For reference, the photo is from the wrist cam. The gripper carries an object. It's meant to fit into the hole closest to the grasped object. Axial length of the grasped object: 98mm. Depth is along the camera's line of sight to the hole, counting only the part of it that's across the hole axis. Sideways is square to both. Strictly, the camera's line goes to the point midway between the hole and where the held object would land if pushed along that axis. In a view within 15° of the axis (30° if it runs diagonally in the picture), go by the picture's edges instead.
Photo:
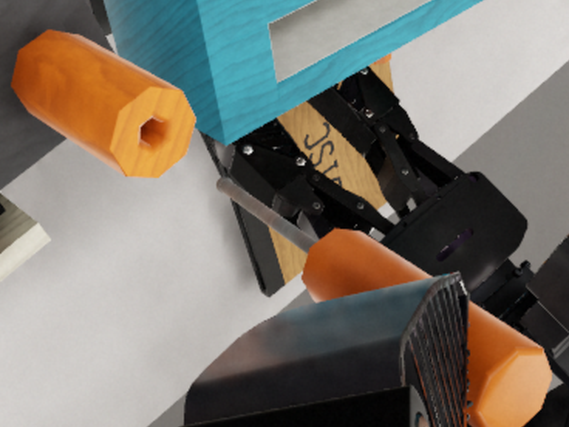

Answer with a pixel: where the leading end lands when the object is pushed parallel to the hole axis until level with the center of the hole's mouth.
[158, 144]

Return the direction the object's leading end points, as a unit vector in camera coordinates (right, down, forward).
[-0.57, -0.34, 0.74]

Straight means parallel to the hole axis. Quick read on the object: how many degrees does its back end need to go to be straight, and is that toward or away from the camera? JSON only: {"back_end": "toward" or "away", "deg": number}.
{"back_end": "away", "deg": 15}

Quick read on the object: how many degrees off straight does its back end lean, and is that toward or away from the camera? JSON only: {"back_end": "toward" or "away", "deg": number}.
{"back_end": "toward", "deg": 15}

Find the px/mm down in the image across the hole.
4.3

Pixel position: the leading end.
[221, 182]

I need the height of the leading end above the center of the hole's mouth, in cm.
2.34 cm

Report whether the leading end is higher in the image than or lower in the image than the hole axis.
lower

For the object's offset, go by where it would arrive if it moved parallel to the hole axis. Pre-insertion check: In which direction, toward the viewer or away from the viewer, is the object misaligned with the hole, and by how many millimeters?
Away from the viewer, 2.6 mm

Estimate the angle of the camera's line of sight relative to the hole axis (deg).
41°

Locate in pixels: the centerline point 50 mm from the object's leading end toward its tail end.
[340, 268]
